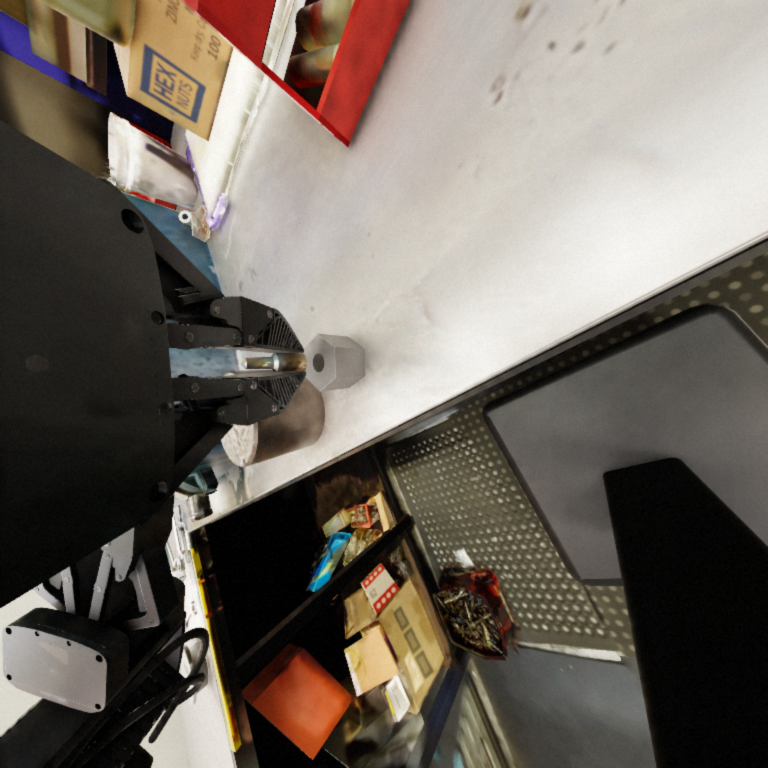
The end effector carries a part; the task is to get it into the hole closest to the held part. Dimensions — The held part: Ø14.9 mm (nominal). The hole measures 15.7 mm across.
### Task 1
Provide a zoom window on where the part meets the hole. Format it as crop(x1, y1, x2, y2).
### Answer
crop(230, 310, 350, 430)
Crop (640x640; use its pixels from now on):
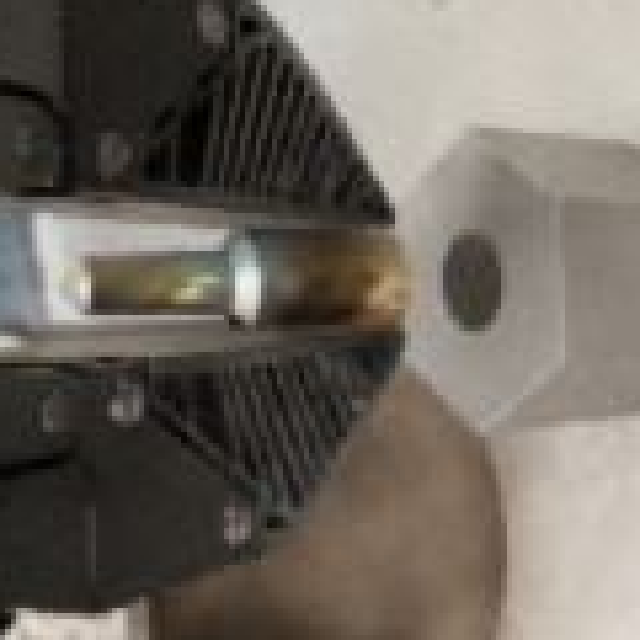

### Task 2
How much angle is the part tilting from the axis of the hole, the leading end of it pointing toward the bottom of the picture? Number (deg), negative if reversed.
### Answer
-1

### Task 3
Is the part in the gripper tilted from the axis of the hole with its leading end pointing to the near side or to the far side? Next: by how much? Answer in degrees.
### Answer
near side, 8 deg

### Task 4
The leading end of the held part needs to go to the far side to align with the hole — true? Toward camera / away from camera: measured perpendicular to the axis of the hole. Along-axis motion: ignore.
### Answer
no

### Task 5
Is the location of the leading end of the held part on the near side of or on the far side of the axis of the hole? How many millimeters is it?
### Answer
far side, 3.5 mm
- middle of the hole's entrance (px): (471, 281)
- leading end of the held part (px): (387, 278)
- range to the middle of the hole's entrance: 21.5 cm
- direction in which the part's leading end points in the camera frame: [0.73, -0.08, 0.68]
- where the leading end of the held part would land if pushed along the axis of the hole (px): (458, 278)
